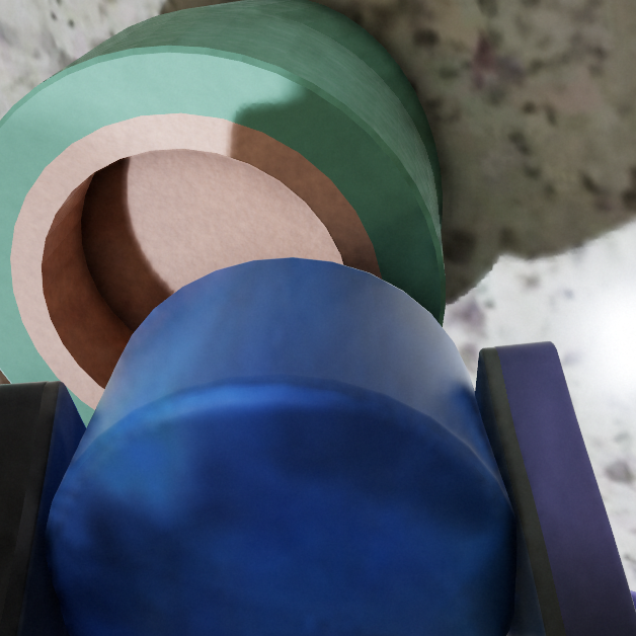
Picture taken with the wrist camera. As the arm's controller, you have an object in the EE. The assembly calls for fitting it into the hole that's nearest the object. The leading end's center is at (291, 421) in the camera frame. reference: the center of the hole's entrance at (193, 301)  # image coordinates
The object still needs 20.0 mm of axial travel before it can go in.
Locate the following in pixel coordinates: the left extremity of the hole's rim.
(41, 253)

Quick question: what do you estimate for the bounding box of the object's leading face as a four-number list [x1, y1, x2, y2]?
[113, 254, 473, 560]

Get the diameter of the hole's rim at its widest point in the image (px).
317 px

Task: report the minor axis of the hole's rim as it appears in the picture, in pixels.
268 px

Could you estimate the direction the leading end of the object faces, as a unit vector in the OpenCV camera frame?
[0.05, -0.44, 0.90]

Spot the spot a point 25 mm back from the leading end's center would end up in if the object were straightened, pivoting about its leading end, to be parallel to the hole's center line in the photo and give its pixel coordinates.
(258, 593)

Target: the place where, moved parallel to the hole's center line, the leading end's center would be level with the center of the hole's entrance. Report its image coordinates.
(308, 332)

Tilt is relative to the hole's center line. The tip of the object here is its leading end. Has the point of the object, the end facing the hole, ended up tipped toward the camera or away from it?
Away from it

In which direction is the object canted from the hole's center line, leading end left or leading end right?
left

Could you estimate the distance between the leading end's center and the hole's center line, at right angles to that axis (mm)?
16.2 mm
